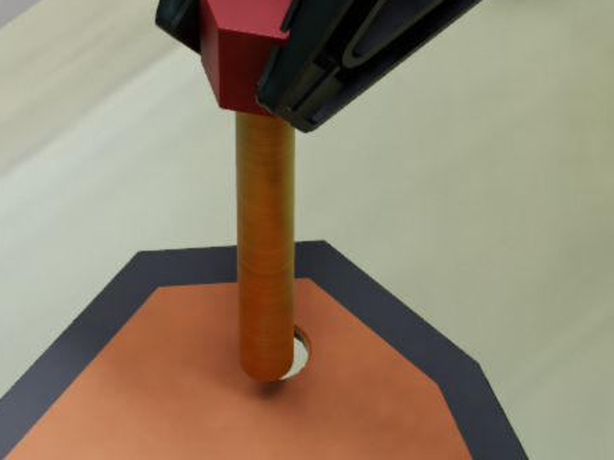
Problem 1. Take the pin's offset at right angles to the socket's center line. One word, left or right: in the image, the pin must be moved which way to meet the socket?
right
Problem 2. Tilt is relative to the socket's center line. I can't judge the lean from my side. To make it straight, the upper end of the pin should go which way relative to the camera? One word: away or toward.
toward
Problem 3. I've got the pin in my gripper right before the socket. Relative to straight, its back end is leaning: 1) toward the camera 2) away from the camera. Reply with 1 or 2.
2
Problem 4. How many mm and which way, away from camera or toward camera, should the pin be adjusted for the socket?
5.0 mm away from the camera.
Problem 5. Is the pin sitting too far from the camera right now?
No
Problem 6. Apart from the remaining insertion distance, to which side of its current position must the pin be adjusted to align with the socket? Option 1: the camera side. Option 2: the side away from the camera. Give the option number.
2
